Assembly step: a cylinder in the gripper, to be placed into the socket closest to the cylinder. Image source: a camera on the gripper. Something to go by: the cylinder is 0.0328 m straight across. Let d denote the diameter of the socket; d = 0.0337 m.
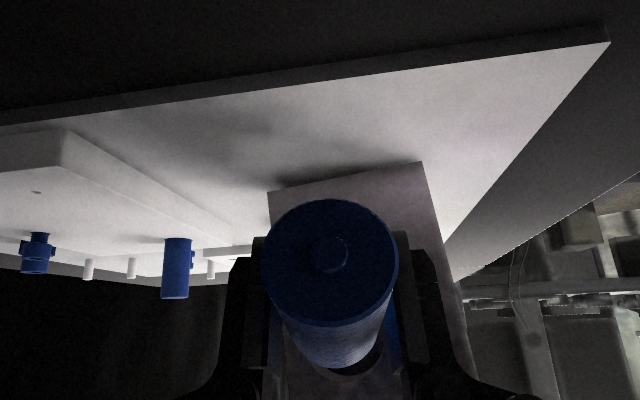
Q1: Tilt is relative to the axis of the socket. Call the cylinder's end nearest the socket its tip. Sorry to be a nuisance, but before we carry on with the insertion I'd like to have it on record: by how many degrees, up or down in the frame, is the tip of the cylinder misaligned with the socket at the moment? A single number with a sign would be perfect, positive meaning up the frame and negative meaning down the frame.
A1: -15°
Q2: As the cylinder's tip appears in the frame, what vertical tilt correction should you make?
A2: Tip tilted up
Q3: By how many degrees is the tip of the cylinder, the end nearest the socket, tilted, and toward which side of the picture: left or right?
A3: 6° to the left
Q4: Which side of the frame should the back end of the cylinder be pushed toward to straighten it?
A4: Left
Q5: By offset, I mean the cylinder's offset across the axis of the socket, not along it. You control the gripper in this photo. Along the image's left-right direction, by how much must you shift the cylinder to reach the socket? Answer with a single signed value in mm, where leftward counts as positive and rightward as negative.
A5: -1 mm
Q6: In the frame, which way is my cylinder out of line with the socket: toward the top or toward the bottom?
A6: top
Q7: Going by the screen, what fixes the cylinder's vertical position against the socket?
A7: Bring it lower
